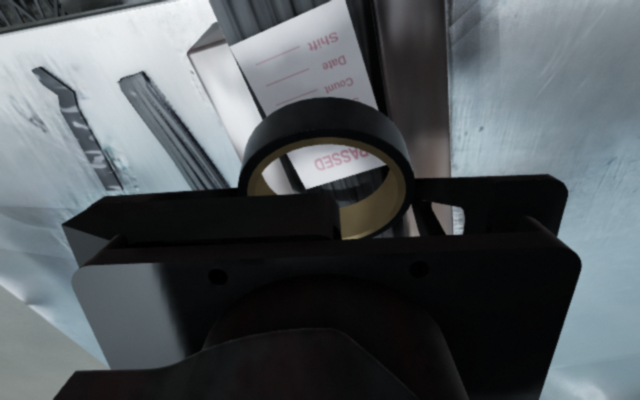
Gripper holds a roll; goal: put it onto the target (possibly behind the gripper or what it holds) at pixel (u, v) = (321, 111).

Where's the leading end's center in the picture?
(325, 167)

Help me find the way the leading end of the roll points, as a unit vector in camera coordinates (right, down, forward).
[-0.01, -0.75, 0.66]

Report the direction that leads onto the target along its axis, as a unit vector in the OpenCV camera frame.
[0.01, -0.64, 0.77]

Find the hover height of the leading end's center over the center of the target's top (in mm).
18.1

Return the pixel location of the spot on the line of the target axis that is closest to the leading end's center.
(320, 128)

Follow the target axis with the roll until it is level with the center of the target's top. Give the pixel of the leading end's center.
(325, 149)

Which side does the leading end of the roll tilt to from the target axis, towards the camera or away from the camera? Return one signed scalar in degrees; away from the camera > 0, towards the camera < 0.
-8.9

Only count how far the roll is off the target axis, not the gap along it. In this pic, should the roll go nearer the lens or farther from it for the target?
Nearer

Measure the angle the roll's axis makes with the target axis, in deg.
9.0
